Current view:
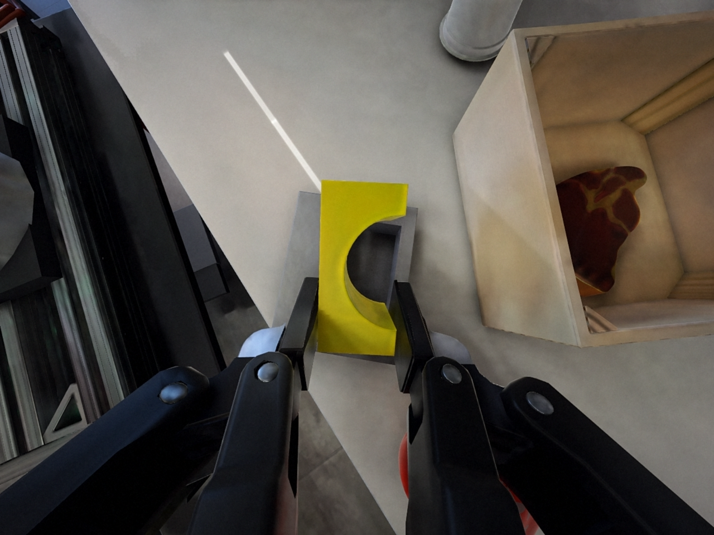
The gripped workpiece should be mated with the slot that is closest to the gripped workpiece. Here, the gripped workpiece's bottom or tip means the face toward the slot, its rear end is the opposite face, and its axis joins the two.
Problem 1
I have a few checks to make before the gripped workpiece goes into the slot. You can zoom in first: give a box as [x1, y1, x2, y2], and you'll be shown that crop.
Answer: [200, 180, 420, 400]
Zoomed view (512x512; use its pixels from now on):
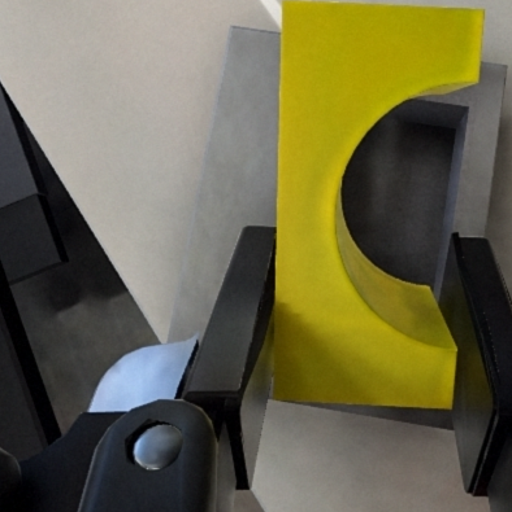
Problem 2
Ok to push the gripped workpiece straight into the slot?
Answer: No. Swing the gripped workpiece's rear end 16° toward the top of the picture, pivoting on its bottom. Roll it 6° clockwise, as seen from its rear end. Shift the gripped workpiece 5 mm to the right and 6 mm toward the bottom of the picture. Then push it straight in.
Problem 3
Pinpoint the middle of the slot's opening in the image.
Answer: (389, 223)
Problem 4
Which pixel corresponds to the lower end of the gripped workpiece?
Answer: (368, 189)
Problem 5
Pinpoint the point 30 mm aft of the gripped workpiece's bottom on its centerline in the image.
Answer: (371, 215)
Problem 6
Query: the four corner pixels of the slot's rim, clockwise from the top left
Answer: (347, 88), (469, 106), (433, 368), (304, 346)
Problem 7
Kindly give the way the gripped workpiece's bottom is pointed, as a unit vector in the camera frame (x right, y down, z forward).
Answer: [-0.01, -0.16, 0.99]
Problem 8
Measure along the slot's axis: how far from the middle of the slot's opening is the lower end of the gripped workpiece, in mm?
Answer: Unclear from nearly end-on: roughly 5 to 18 mm. A side view would settle it.
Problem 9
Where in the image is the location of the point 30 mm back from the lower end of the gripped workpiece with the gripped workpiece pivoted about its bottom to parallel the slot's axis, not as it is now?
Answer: (365, 160)
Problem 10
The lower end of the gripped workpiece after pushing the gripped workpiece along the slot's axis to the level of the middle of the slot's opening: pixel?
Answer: (368, 197)
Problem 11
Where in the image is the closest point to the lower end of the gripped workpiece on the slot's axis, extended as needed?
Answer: (390, 218)
